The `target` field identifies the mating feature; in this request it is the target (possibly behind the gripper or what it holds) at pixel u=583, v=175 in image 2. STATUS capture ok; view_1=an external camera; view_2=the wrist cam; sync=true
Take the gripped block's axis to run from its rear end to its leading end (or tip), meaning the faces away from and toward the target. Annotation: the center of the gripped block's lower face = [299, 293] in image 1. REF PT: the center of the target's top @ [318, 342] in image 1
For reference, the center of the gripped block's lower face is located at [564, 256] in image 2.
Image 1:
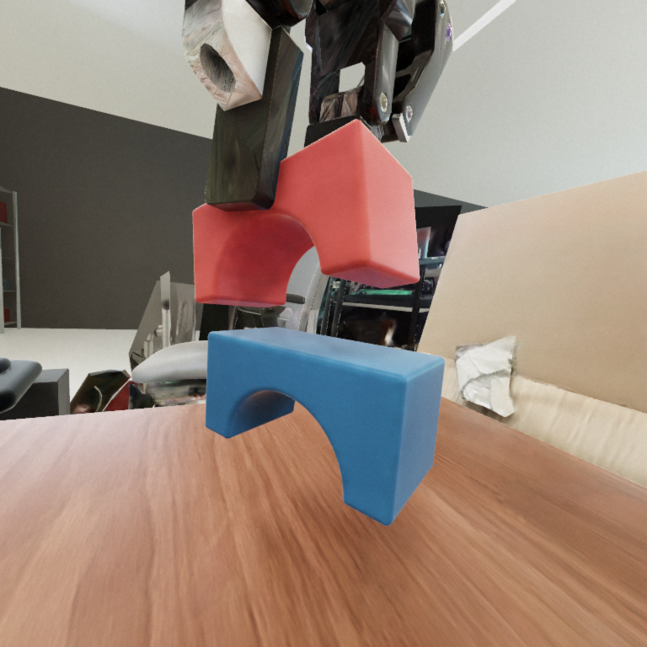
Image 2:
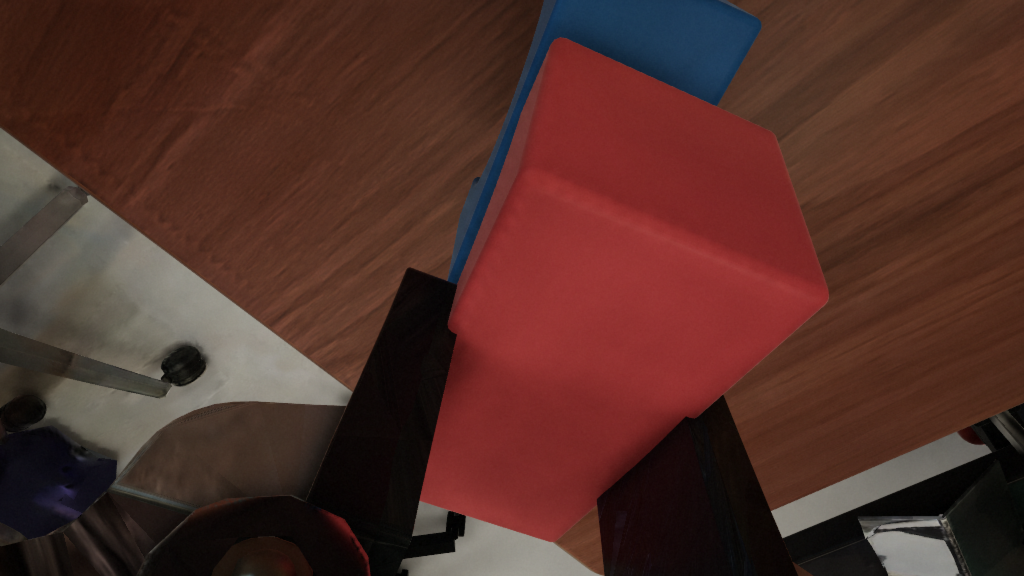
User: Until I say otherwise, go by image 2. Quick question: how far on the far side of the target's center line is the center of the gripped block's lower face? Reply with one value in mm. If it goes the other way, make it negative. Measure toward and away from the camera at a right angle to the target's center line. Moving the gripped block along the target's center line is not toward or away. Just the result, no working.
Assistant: +7

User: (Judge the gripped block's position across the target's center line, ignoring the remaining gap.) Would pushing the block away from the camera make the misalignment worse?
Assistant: Yes

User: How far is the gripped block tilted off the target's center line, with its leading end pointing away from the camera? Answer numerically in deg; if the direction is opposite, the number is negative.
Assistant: -8.2

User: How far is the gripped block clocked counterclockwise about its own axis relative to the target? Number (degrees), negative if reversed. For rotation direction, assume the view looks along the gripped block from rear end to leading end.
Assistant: -1.0

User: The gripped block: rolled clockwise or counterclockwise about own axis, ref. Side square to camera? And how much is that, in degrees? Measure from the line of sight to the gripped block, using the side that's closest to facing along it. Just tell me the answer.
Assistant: 19.1 degrees clockwise

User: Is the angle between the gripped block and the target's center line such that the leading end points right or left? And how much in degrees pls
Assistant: 9.1 degrees right

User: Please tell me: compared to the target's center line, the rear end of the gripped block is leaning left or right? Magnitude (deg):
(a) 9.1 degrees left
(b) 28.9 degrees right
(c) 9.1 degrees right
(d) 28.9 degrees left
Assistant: a
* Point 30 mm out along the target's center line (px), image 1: [326, 229]
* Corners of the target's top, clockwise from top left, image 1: [205, 331], [276, 326], [447, 356], [405, 377]
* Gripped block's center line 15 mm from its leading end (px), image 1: [296, 242]
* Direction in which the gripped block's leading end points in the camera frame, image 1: [0.06, 1.00, -0.06]
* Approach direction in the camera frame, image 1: [-0.07, 0.99, 0.11]
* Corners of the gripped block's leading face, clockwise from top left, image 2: [556, 29], [779, 131], [569, 392], [422, 339]
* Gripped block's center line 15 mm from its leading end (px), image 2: [555, 329]
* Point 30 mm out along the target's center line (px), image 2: [604, 275]
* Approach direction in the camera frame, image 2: [0.02, -0.55, 0.83]
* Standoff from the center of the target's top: 13 mm
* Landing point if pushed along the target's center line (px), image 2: [560, 217]
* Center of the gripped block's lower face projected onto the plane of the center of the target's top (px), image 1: [296, 338]
